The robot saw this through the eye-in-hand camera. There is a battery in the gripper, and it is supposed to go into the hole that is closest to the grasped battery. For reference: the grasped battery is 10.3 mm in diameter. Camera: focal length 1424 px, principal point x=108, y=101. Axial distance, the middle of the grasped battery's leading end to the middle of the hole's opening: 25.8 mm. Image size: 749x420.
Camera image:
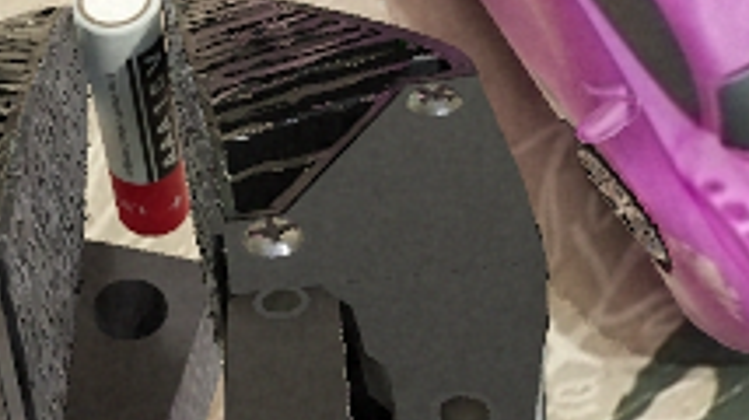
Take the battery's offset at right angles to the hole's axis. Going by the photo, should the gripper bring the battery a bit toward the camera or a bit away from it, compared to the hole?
A bit away from the camera, 3.2 mm.
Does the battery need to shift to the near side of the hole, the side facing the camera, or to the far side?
far
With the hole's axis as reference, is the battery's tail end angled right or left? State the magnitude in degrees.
Left, 4°
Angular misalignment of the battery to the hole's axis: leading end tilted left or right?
Right
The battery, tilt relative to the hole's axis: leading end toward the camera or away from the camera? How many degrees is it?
Away, 5°
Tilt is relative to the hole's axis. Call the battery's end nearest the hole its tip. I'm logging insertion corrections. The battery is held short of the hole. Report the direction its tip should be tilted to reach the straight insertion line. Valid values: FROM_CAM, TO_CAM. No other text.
TO_CAM
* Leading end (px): x=155, y=213
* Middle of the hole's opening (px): x=129, y=309
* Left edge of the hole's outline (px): x=91, y=312
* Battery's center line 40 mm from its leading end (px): x=119, y=23
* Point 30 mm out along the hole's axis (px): x=117, y=180
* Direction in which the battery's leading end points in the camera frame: [0.13, 0.63, 0.76]
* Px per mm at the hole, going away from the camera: 5.1
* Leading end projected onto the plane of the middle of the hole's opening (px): x=162, y=323
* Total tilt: 7°
